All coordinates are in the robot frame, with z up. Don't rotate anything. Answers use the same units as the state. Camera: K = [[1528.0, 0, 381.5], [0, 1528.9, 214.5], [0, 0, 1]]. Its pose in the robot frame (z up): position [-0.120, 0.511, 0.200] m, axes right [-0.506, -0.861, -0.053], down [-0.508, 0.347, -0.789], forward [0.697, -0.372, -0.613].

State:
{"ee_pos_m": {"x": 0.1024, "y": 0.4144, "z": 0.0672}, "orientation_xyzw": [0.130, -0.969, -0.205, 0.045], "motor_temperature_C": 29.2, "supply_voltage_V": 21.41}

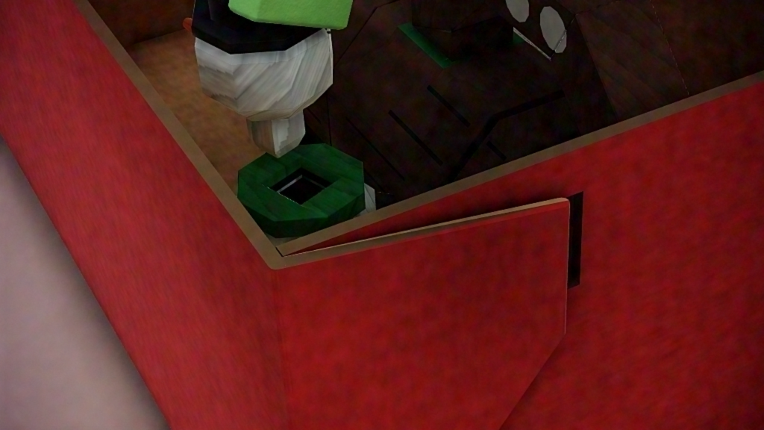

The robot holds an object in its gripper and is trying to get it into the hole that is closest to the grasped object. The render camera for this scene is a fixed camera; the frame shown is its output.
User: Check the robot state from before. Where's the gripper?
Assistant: {"x": 0.1024, "y": 0.4144, "z": 0.0672}

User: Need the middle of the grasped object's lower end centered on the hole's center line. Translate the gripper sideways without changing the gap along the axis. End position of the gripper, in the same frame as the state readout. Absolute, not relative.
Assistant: {"x": 0.1027, "y": 0.4105, "z": 0.0672}
